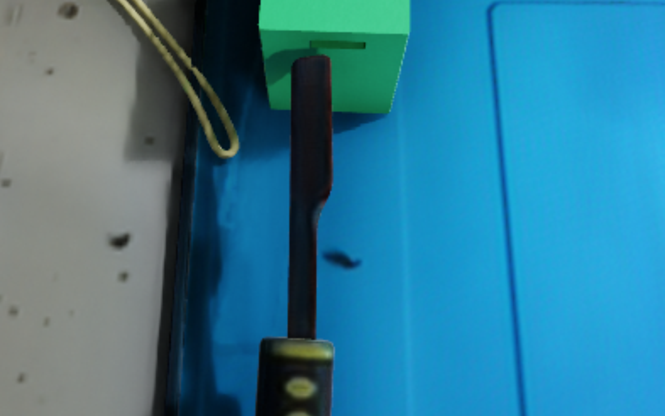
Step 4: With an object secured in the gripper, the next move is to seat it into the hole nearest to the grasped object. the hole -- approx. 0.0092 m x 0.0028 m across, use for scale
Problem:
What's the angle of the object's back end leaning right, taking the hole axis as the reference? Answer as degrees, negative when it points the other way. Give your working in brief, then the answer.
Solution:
Leading end at [312, 54]
50 mm back along its center line: [295, 378]
If it were straight, that would be at [295, 379]
The difference has a component of 0.7 px left
At about 7.08 px/mm, that's 0.7 / 7.08 = 0.1 mm
Its back end leans asin(0.1 / 50) = 0° that way
Final answer: 0
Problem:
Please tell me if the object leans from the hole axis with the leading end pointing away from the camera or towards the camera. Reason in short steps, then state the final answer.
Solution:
If it were straight, the object would be seen about 62° from end-on
It's seen about 70° from end-on
Its back end leans 70 - 62 = 8° away from the camera, so its leading end points towards the camera
Final answer: Towards
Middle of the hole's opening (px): [337, 44]
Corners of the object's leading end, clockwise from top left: [294, 52], [331, 54], [331, 56], [294, 54]
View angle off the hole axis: 61°
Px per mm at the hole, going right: 6.2
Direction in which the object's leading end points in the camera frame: [0.06, -0.97, 0.22]
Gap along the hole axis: 2.3 mm
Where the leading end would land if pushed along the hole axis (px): [313, 42]
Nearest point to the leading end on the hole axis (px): [336, 57]
